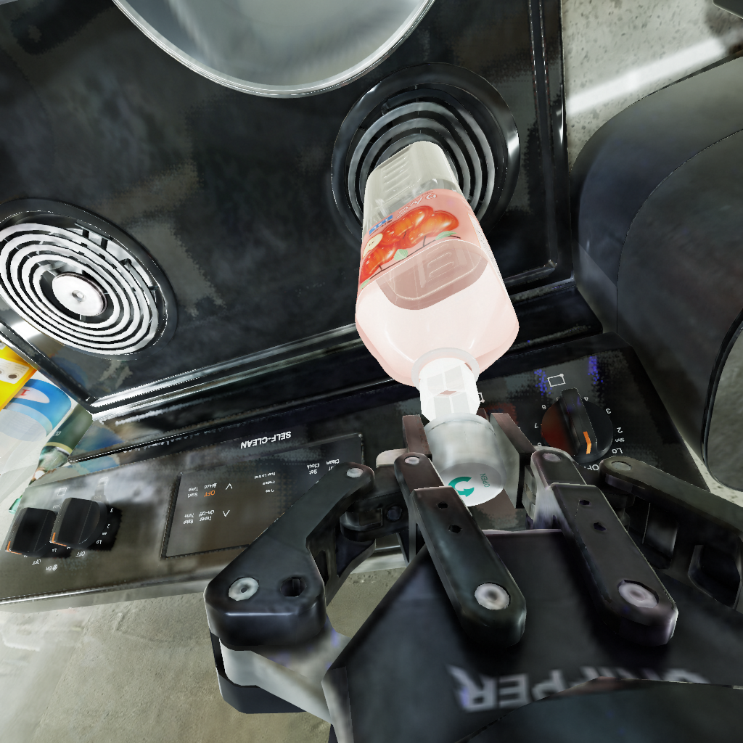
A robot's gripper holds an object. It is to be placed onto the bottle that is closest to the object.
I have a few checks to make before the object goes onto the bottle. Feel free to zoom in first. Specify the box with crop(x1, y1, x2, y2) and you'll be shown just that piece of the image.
crop(380, 350, 540, 510)
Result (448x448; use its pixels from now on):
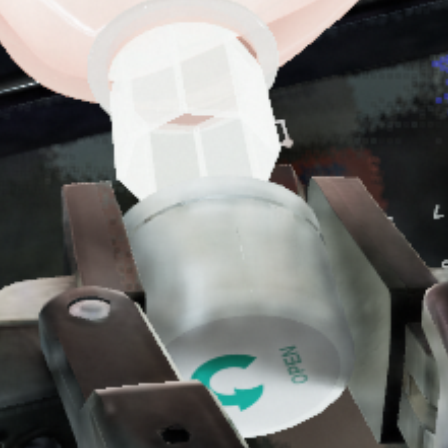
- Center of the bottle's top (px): x=196, y=164
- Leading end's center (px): x=213, y=247
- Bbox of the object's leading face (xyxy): [107, 172, 319, 314]
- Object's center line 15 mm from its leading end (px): x=231, y=328
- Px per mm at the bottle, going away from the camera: 4.1
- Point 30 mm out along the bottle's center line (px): x=223, y=322
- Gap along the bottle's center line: 17 mm
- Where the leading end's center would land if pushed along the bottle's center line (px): x=198, y=162
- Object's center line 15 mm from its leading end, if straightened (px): x=227, y=333
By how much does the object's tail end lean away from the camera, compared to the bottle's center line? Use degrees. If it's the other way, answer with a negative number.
-4
